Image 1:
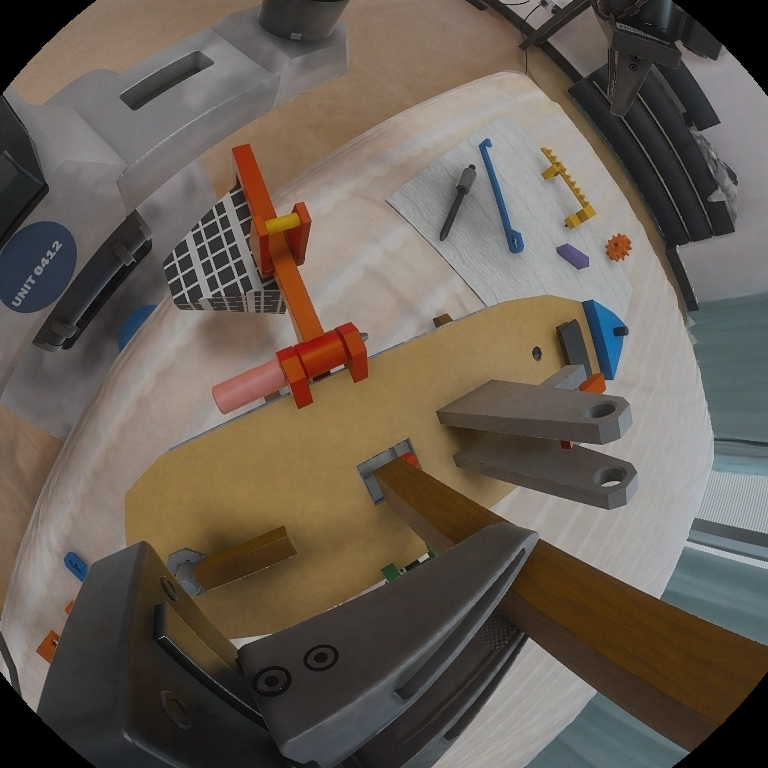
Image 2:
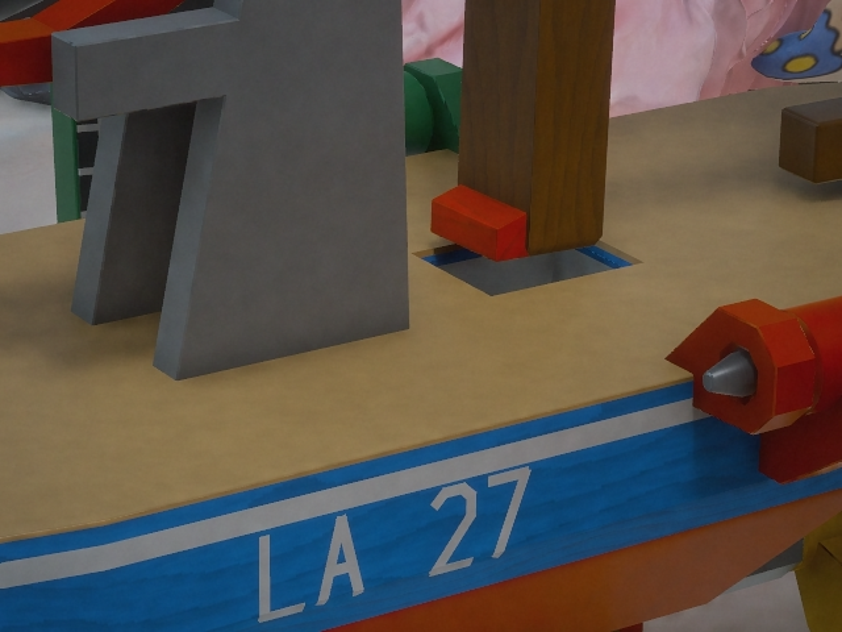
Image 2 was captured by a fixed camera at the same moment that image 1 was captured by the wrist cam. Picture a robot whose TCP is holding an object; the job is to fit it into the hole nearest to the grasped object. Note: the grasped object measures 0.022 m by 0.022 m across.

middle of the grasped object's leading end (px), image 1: (397, 477)
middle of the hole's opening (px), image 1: (392, 472)
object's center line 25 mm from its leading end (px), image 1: (418, 493)
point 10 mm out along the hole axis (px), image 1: (400, 476)
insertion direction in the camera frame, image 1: [-0.37, 0.01, 0.93]
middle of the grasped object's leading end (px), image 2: (513, 239)
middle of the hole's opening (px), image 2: (527, 257)
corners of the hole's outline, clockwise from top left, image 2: (412, 253), (560, 222), (642, 262), (491, 295)
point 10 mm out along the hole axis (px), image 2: (528, 203)
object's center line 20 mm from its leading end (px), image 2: (518, 127)
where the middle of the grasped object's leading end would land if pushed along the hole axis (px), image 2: (513, 253)
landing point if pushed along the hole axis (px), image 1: (395, 476)
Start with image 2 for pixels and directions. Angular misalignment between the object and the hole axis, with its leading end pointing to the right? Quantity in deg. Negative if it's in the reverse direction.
-1
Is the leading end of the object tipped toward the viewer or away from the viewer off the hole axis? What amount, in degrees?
toward, 3 degrees
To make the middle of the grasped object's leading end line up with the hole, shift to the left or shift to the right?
right
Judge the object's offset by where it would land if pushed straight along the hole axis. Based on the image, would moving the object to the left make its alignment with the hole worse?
Yes
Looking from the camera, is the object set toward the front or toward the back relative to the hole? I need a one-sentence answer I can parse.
It is set toward the back.
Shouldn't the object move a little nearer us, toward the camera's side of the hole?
Yes
